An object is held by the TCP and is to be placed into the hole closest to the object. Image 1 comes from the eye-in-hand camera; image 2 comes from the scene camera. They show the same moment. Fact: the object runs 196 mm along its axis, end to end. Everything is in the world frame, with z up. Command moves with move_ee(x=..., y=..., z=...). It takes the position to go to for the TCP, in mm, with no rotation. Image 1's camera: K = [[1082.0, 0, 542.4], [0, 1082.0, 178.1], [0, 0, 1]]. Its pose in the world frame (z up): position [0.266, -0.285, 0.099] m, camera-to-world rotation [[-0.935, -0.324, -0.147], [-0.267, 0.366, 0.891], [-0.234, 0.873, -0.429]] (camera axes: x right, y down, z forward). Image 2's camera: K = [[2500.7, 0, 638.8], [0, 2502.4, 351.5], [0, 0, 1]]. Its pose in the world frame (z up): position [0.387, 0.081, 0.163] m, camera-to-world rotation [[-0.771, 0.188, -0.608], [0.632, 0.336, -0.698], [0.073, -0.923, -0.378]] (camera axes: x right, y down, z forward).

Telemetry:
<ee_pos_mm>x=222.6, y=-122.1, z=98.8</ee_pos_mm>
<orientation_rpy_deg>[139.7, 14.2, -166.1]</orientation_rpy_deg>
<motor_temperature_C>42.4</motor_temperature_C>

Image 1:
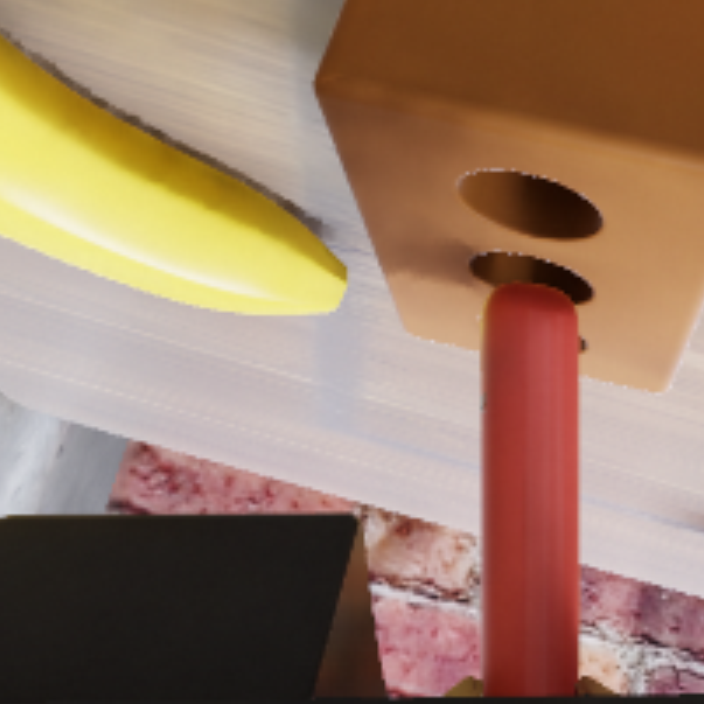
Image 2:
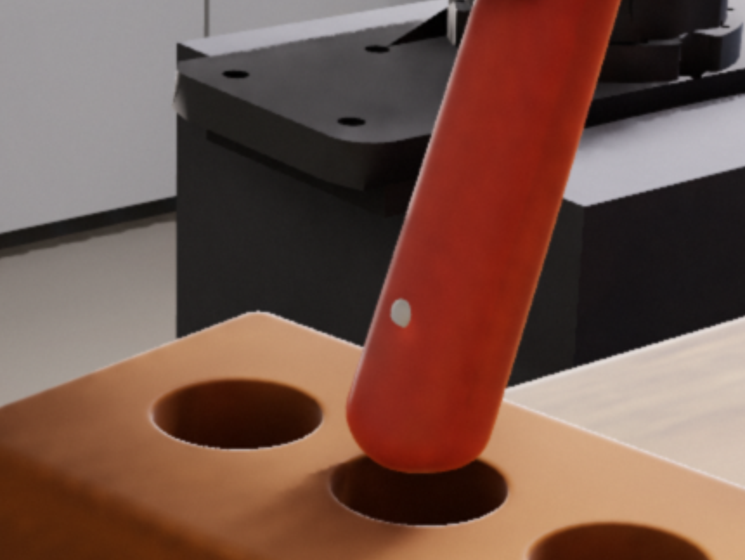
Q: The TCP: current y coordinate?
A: -122.1 mm
